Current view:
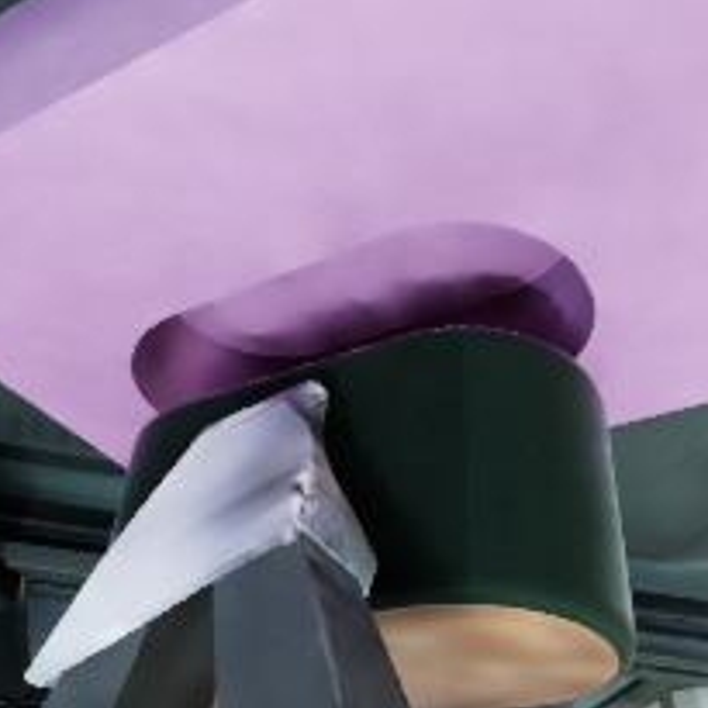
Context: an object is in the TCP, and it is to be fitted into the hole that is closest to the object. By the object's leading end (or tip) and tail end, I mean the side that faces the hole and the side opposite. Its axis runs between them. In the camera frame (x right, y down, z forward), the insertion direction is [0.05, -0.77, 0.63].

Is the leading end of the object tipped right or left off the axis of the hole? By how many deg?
0.7° right

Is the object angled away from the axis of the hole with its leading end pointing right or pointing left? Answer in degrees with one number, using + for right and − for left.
0.7

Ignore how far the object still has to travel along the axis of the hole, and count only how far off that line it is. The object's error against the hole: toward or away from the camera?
Away

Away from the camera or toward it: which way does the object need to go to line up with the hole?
toward

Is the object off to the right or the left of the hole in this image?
The right

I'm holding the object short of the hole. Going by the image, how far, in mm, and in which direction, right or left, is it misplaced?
1 mm, right
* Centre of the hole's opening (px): (350, 355)
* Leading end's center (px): (355, 436)
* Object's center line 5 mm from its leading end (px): (353, 467)
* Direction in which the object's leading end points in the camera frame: [0.06, -0.78, 0.63]
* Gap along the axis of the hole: 11 mm
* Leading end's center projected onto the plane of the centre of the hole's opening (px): (359, 374)
